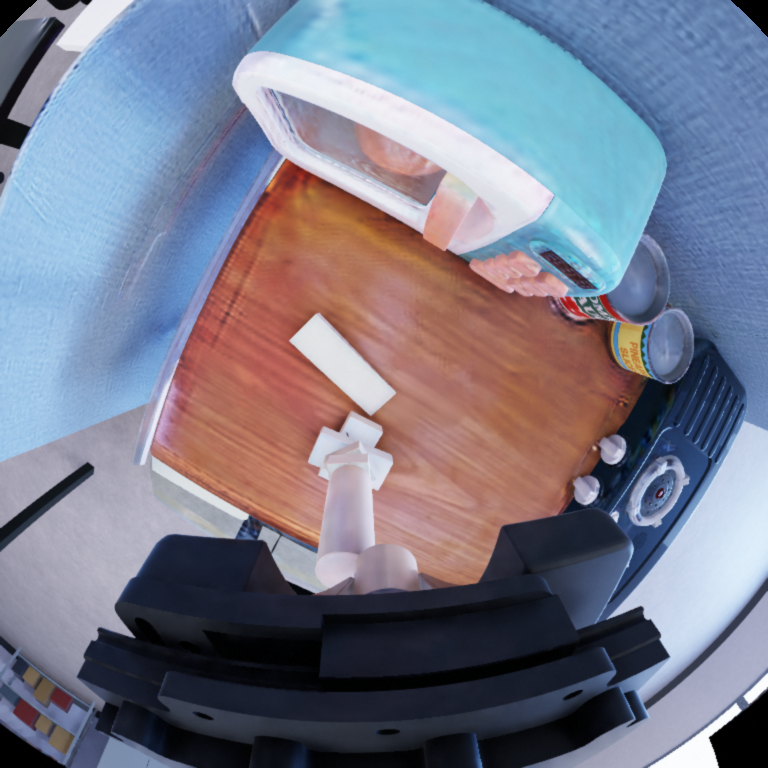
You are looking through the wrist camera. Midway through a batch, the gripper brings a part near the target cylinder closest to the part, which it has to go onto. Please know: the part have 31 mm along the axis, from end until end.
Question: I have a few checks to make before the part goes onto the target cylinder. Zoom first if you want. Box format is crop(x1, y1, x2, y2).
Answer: crop(270, 440, 480, 650)
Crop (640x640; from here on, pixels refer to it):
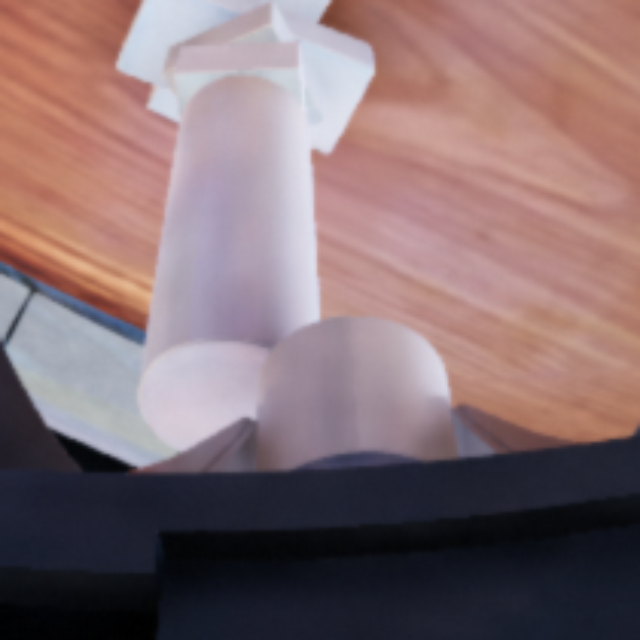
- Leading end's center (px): (351, 386)
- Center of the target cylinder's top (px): (230, 407)
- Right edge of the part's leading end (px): (445, 384)
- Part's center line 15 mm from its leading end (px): (355, 449)
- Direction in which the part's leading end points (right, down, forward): [-0.03, -0.18, 0.98]
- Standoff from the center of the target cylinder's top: 2 mm
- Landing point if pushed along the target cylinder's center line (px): (351, 378)
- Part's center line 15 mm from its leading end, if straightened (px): (356, 453)
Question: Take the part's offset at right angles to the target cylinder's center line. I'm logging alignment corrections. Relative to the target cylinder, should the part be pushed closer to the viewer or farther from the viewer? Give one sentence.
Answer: It should be pushed farther from the viewer.
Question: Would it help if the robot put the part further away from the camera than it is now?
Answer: Yes
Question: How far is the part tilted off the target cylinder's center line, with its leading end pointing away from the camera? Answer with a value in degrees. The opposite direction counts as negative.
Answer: 4
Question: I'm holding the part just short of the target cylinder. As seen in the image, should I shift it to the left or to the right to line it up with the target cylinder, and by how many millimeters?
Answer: To the left, 19 mm
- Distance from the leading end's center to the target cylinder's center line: 20 mm
